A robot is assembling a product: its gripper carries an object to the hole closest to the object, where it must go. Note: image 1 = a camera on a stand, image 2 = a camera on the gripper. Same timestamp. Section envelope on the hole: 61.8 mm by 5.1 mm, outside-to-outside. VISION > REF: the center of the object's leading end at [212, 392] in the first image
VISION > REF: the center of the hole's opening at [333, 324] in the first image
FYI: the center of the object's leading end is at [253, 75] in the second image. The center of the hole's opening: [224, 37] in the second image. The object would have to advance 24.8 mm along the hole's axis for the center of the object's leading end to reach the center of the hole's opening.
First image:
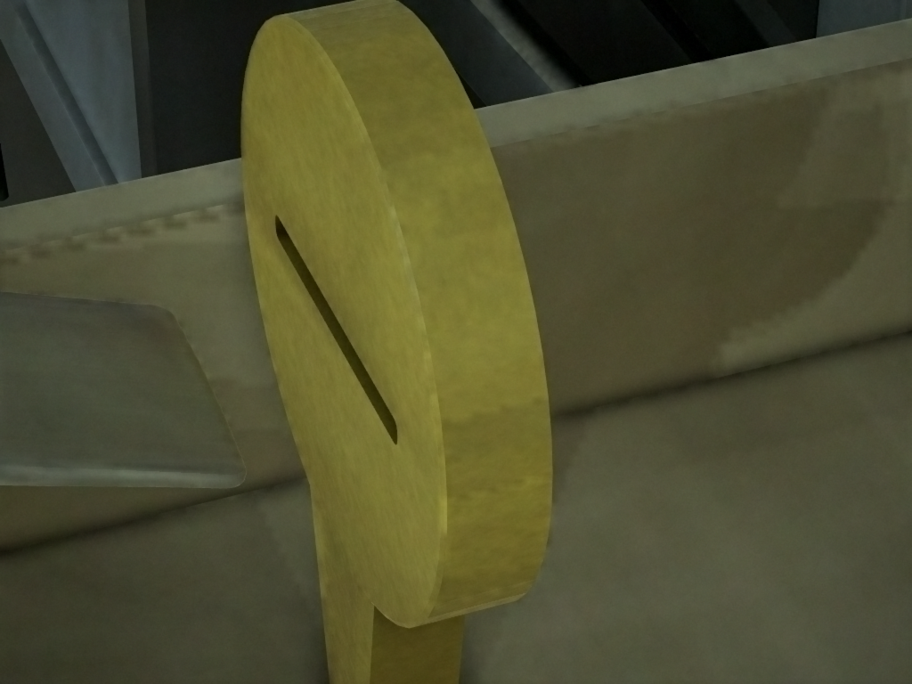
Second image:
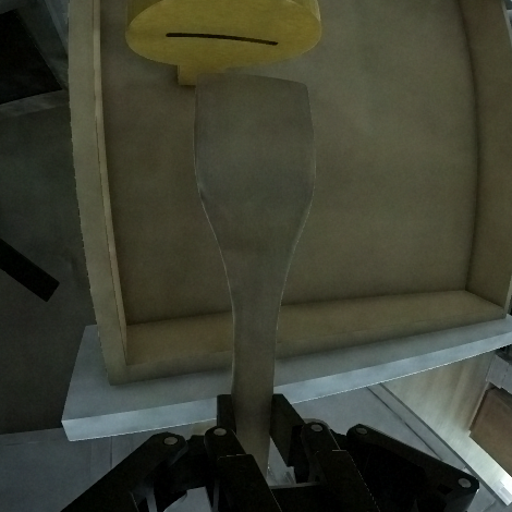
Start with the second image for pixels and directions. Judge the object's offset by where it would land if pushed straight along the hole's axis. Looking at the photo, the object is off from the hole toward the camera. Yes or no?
No

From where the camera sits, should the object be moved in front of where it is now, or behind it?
in front

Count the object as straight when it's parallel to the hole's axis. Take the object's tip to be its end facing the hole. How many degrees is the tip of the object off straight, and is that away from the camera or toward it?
15.4°, away from the camera

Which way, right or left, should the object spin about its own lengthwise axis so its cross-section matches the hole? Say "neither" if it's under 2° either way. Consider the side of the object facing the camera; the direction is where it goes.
Right

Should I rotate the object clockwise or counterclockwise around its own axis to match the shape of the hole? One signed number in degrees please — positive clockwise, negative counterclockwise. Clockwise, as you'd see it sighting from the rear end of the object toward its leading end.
+9.6

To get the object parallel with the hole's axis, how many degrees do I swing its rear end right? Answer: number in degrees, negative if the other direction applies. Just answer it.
+1.2

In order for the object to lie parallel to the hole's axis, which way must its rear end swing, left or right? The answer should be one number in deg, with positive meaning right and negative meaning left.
+1.2

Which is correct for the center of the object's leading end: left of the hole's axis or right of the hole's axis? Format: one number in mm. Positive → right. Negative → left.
+13.7

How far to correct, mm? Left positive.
13.7 mm

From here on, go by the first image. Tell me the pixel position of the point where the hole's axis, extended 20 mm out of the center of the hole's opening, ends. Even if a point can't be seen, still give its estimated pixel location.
[217, 350]

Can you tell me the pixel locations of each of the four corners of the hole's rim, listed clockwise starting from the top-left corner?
[274, 211], [397, 424], [397, 449], [275, 234]

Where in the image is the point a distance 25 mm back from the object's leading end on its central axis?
[56, 386]

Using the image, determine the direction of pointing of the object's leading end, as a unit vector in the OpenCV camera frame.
[0.94, 0.05, 0.34]

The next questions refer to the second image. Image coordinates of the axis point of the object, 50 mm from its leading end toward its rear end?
[256, 154]

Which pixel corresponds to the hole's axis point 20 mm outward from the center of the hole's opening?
[226, 67]

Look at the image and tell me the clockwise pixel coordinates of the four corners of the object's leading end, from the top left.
[201, 70], [303, 81], [301, 83], [201, 73]

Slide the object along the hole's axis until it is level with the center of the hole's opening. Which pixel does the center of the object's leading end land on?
[250, 37]

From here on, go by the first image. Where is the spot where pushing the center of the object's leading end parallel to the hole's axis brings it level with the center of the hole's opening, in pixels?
[360, 358]
